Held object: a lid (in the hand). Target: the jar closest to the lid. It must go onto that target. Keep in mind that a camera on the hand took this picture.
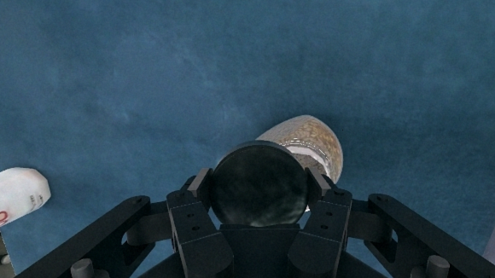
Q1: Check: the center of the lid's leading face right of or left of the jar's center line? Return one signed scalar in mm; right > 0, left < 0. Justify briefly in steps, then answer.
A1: Leading end at (258, 184), jar at (295, 183)
Gap along the axis ≈ 30.0 mm
Pushed straight on, it lands at (262, 167)
Its miss has a component of 33.4 px left
Scale that way ≈ 1.24 px/mm
Offset = 33.4 / 1.24 = 26.9 mm
=> -26.9

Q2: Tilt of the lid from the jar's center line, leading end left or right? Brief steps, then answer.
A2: Leading end at (258, 184)
10 mm back along its center line: (259, 191)
If it were straight, that would be at (257, 192)
The difference has a component of 1.6 px right
At about 1.56 px/mm, that's 1.6 / 1.56 = 1.0 mm
Its back end leans asin(1.0 / 10) = 6° that way, so its leading end points left
=> Left

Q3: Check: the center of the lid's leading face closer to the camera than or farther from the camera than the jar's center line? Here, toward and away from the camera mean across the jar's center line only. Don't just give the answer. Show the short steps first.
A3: Leading end at (258, 184), jar at (295, 183)
Gap along the axis ≈ 30.0 mm
Pushed straight on, it lands at (262, 167)
Its miss has a component of 15.4 px closer to the camera
Scale that way ≈ 1.13 px/mm
Offset = 15.4 / 1.13 = 13.6 mm
=> Closer

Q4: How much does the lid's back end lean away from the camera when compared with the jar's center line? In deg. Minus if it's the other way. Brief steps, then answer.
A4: If it were straight, the lid would be seen about 28° from end-on
It's seen about 24° from end-on
Its back end leans 28 - 24 = 4° closer to the camera, so its leading end points farther from the camera
=> -4
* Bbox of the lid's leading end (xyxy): [212, 140, 305, 225]
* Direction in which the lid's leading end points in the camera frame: [-0.01, -0.23, 0.97]
